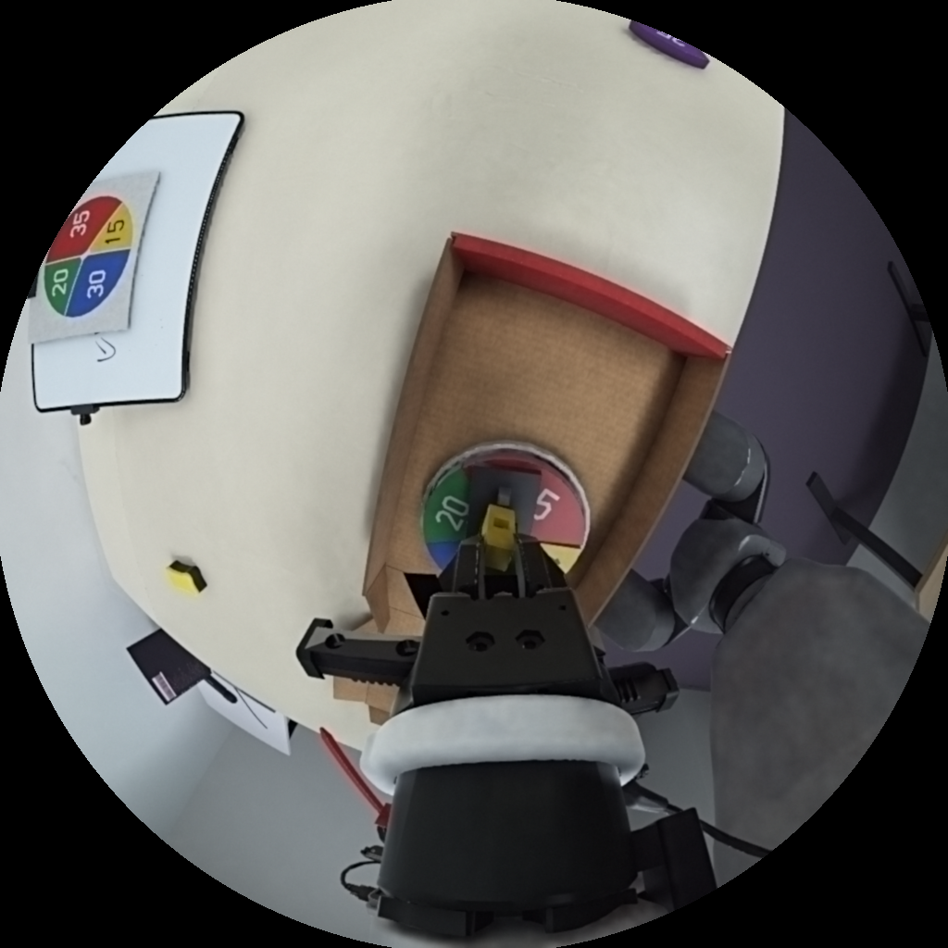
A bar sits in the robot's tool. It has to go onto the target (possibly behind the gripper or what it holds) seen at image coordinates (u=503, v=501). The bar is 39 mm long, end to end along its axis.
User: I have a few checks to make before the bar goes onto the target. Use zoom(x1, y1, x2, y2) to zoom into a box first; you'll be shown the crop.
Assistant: zoom(450, 470, 550, 570)
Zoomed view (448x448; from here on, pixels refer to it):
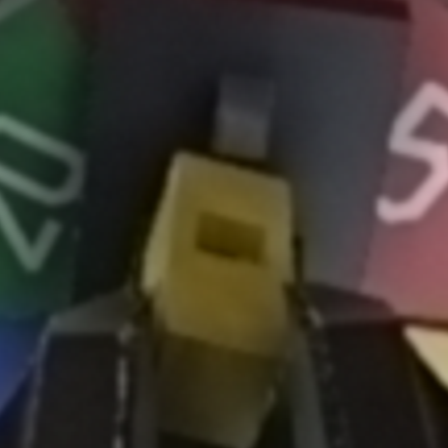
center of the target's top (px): (240, 138)
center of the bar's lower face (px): (217, 214)
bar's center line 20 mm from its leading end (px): (213, 297)
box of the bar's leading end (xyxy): [147, 150, 288, 275]
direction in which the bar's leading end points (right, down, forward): [0.09, -0.35, 0.93]
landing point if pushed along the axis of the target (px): (218, 203)
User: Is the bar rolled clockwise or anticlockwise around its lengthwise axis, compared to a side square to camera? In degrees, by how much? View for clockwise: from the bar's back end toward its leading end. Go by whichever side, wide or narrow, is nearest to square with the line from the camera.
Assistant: 15° clockwise
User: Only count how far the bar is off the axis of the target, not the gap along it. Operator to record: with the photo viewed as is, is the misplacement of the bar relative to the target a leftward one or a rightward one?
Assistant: Leftward
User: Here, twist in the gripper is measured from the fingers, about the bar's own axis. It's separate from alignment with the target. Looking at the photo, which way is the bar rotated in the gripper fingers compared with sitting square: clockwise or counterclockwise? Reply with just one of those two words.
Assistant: clockwise
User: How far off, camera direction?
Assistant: 9.3 mm too far from the camera.
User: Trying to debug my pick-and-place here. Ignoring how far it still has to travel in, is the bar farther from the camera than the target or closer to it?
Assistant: Farther
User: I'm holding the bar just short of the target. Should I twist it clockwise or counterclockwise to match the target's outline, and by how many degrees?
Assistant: Counterclockwise, 9 degrees.
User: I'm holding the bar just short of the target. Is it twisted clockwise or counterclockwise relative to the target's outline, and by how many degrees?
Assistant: Clockwise, 9 degrees.
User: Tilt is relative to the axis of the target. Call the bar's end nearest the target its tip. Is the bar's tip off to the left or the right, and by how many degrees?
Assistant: The left, 2°
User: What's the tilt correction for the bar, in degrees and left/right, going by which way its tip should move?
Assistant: 2° right
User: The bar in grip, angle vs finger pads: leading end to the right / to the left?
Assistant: right
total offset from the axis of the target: 9.5 mm
